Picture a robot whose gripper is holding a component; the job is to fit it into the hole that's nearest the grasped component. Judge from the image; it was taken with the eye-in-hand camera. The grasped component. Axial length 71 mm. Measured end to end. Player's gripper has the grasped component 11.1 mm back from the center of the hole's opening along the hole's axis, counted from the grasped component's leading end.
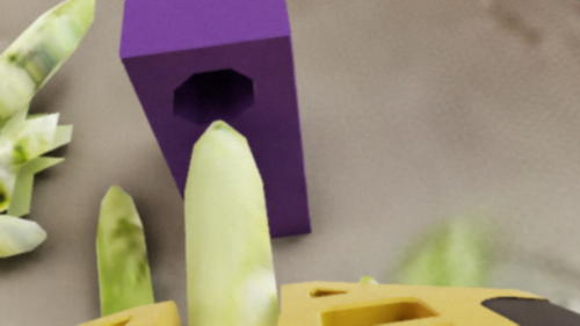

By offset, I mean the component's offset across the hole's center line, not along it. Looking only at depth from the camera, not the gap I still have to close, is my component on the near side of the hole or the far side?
It's on the near side.
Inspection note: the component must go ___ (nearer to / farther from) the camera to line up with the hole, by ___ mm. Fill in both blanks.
Farther from, 5.3 mm
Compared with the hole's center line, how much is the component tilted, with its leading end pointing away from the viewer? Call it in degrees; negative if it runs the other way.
-7
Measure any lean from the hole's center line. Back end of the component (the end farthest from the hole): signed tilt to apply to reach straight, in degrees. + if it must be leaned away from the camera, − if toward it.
-7°
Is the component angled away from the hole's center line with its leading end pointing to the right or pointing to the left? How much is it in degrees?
left, 2°
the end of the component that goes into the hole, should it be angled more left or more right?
right
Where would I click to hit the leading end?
(217, 123)
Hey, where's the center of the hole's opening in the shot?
(213, 98)
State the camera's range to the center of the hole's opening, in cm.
11.2 cm
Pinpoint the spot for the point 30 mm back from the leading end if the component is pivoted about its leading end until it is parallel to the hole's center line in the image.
(224, 278)
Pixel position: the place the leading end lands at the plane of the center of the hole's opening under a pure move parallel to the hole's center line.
(216, 78)
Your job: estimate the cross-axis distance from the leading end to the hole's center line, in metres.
0.0054 m
